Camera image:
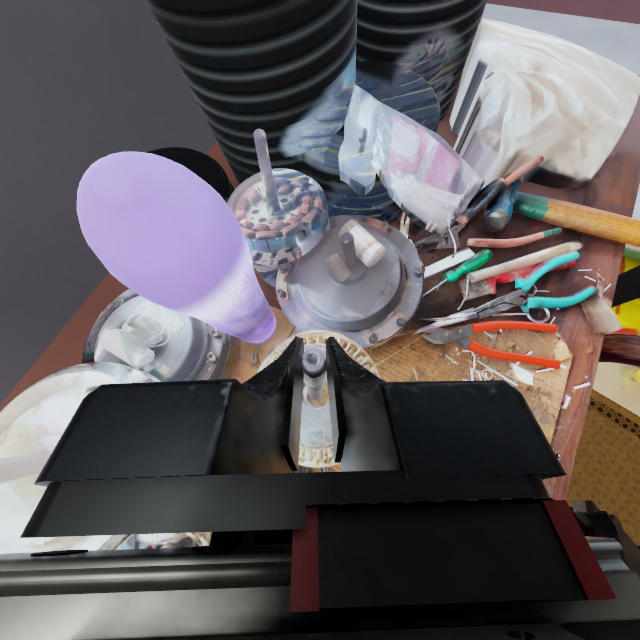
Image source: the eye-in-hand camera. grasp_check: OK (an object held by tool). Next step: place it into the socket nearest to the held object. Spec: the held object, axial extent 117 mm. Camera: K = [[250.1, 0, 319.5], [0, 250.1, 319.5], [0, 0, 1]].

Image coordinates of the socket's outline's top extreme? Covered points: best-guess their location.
(316, 378)

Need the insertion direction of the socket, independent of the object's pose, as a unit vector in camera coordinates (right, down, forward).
[0.10, 0.30, 0.95]

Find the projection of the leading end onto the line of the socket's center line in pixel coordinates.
(315, 393)

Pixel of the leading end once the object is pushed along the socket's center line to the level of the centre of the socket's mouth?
(316, 392)

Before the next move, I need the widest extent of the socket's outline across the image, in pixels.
30 px

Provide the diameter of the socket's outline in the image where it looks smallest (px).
28 px

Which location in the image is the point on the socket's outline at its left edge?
(302, 393)

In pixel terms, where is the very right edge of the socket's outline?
(330, 393)

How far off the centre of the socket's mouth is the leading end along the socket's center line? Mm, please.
Unclear when looking along the axis: probably 0 to 8 mm. A look from the side would help.

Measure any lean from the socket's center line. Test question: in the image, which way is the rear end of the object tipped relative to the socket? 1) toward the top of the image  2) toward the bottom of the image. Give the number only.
1

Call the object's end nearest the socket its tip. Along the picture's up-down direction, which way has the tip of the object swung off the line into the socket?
Downward

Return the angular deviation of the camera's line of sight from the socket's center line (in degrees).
7 deg

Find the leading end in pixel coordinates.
(315, 392)

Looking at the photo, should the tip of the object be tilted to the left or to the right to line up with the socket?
To the right.

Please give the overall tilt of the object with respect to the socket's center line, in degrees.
10 deg
